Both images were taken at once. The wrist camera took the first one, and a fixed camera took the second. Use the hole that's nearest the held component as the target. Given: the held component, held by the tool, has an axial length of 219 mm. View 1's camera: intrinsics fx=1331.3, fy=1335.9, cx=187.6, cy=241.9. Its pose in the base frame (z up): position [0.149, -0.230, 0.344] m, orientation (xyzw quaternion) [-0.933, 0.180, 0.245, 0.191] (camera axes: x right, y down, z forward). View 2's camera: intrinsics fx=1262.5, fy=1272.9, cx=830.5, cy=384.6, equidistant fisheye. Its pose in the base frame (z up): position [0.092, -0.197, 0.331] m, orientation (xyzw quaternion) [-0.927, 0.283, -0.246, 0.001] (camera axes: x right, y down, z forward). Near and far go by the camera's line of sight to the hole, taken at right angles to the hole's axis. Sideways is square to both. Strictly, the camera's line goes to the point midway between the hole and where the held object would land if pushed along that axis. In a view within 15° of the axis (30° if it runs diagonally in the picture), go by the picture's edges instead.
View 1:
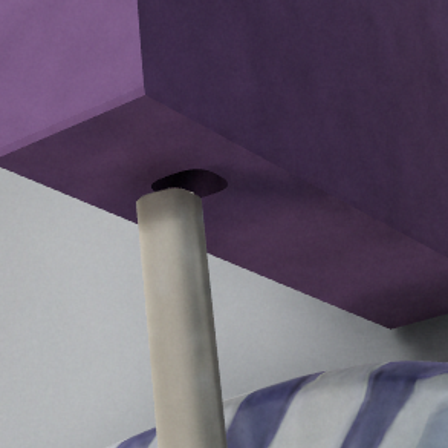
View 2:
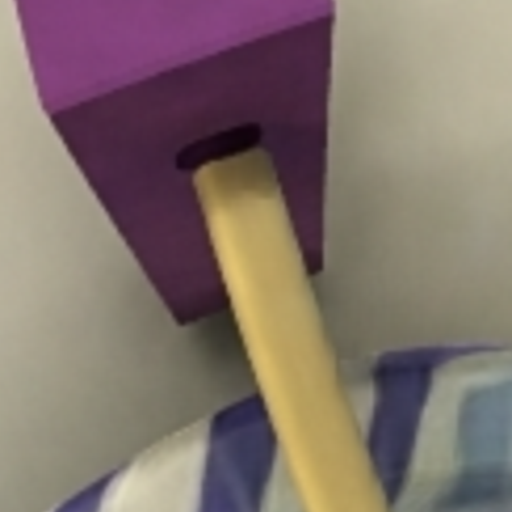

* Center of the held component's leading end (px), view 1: (168, 197)
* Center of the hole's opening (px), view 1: (189, 185)
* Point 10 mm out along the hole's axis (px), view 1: (199, 291)
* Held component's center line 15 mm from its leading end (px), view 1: (185, 369)
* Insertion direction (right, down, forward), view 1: [-0.08, -0.93, 0.36]
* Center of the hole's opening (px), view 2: (219, 147)
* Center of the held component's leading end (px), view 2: (230, 163)
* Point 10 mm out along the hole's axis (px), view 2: (267, 289)
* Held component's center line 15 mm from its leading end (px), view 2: (304, 392)
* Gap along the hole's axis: 2 mm
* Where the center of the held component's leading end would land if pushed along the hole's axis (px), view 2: (219, 128)
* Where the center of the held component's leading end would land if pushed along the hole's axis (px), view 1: (166, 172)
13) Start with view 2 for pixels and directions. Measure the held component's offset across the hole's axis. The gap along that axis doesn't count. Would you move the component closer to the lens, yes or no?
No
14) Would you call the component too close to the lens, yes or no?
Yes
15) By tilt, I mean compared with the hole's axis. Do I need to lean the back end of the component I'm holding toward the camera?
Yes.
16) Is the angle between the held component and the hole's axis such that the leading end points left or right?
Right
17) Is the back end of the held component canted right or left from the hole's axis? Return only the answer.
Left
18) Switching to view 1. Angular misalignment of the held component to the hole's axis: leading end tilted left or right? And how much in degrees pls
Left, 1°
